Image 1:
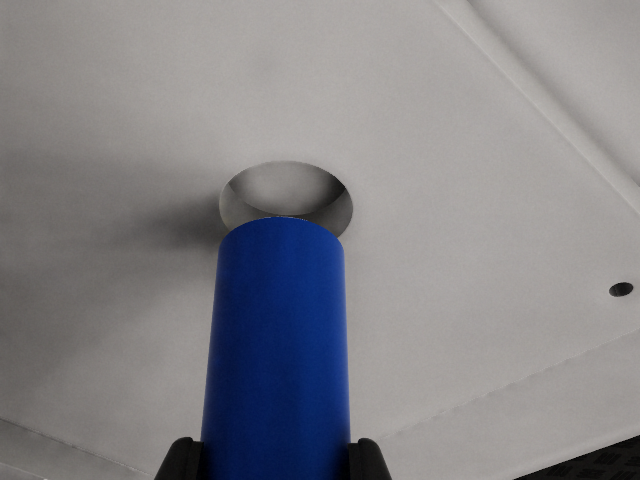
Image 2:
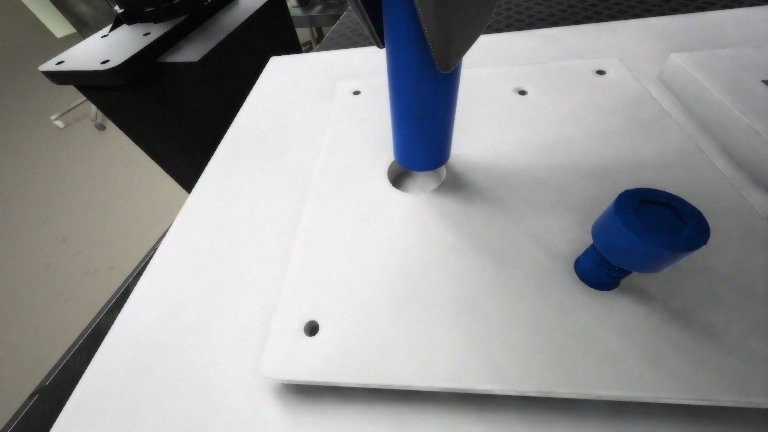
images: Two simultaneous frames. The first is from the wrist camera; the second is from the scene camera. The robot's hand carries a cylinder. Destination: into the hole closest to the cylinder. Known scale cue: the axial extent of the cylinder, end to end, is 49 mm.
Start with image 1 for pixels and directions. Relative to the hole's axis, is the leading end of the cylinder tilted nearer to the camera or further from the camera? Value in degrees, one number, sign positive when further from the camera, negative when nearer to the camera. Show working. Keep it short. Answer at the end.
Leading end at (281, 254)
20 mm back along its center line: (277, 399)
If it were straight, that would be at (274, 394)
The difference has a component of 4.7 px further from the camera
At about 4.68 px/mm, that's 4.7 / 4.68 = 1.0 mm
Its back end leans asin(1.0 / 20) = 3° that way, so its leading end points nearer to the camera
So: -3
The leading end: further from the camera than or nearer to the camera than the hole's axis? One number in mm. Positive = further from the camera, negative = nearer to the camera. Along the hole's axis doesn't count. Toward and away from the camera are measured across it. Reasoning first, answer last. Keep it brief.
Image 1: leading end at (281, 254), hole at (286, 210)
Image 2: leading end at (421, 153), hole at (416, 171)
Let g be the gap along the axis, d the offset away from image 1's camera, and s the offset to the right in image 1
s ≈ -0.3 mm
In image 1 it looks 5.6 mm out along the axis: 0.72 g + 0.69 d = 5.6
In image 2 it looks 1.7 mm across the axis (right is positive): 0.75 d - 0.66 s = 1.7
Solving: g = 5.9 mm, d = 2.0 mm
So: +2.0
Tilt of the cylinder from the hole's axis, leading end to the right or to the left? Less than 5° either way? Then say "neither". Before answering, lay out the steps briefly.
Leading end at (281, 254)
20 mm back along its center line: (277, 399)
If it were straight, that would be at (274, 394)
The difference has a component of 2.7 px to the right
At about 9.18 px/mm, that's 2.7 / 9.18 = 0.3 mm
Its back end leans asin(0.3 / 20) = 1° that way, so its leading end points to the left
So: neither
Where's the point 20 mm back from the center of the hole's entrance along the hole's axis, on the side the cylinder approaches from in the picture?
(280, 340)
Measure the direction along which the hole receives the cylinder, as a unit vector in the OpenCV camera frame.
[0.00, -0.75, 0.66]
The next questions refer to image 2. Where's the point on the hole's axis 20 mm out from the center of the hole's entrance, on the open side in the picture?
(414, 111)
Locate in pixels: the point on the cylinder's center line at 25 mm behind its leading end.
(423, 59)
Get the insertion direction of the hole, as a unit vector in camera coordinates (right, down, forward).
[0.12, 0.58, 0.81]
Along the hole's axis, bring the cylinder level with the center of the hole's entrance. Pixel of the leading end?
(421, 168)
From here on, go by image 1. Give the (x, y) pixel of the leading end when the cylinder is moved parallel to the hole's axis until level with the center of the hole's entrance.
(283, 220)
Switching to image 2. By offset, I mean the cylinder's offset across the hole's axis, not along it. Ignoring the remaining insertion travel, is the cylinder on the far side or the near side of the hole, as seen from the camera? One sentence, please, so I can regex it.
It is on the far side.
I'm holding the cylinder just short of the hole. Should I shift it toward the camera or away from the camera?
I should shift it toward the camera.
